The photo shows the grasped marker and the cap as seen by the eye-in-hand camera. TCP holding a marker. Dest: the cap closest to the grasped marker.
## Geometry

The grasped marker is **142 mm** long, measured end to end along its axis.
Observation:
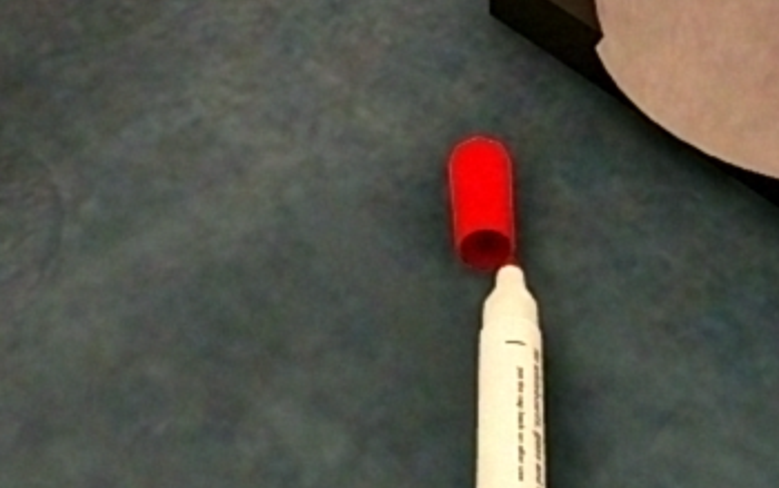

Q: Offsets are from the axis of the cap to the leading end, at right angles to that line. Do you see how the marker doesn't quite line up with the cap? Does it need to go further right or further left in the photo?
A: It needs to go further left.
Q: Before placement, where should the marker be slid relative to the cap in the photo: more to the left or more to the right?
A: It should be slid more to the left.
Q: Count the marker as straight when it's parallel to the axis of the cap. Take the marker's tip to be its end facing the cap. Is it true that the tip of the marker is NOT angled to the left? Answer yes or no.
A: yes
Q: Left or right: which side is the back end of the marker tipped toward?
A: Left
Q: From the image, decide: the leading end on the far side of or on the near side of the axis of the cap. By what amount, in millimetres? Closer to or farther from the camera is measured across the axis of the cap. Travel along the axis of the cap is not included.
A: 7.6 mm to the near side
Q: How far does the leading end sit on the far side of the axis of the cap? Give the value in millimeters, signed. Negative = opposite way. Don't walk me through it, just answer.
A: -7.6
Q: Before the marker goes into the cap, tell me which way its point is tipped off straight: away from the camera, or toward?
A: Away
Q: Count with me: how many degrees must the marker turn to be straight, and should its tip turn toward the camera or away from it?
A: 4 degrees, toward the camera.
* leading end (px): (510, 258)
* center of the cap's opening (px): (485, 249)
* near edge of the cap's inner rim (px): (483, 229)
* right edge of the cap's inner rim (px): (510, 247)
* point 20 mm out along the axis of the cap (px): (490, 308)
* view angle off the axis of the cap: 46 degrees
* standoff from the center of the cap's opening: 11.2 mm
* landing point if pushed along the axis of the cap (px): (507, 225)
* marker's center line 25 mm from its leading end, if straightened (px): (517, 338)
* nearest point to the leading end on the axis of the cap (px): (488, 281)
